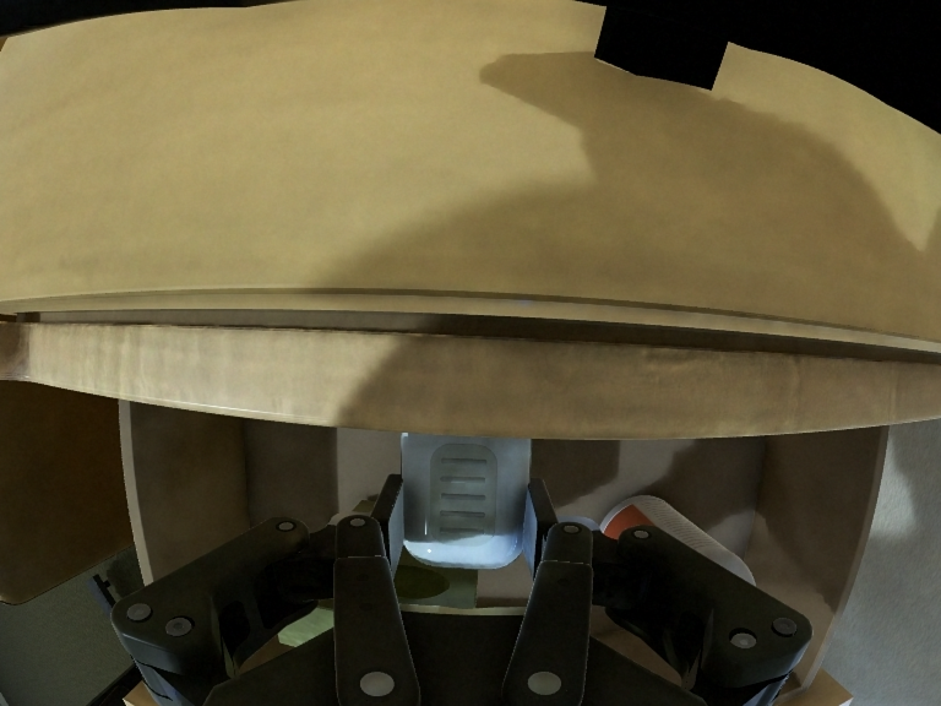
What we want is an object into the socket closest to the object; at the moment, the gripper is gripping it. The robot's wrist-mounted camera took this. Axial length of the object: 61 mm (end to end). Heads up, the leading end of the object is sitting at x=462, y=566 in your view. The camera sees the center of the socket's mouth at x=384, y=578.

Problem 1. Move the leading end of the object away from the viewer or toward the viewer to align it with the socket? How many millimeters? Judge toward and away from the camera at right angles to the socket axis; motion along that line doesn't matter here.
Toward, 4.2 mm
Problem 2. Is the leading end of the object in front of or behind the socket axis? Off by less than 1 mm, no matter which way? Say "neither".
Behind
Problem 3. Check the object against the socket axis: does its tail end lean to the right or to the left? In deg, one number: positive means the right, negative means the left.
-1
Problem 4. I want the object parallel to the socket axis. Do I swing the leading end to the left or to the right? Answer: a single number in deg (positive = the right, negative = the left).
-1
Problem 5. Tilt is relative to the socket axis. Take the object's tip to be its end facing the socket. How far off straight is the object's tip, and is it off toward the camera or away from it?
4°, toward the camera
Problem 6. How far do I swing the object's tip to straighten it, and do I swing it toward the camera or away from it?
4°, away from the camera
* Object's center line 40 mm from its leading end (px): x=465, y=463
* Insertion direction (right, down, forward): [-0.05, 1.00, -0.01]
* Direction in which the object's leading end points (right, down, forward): [-0.03, 1.00, -0.08]
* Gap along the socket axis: 3.8 mm
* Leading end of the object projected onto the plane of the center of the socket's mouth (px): x=462, y=575
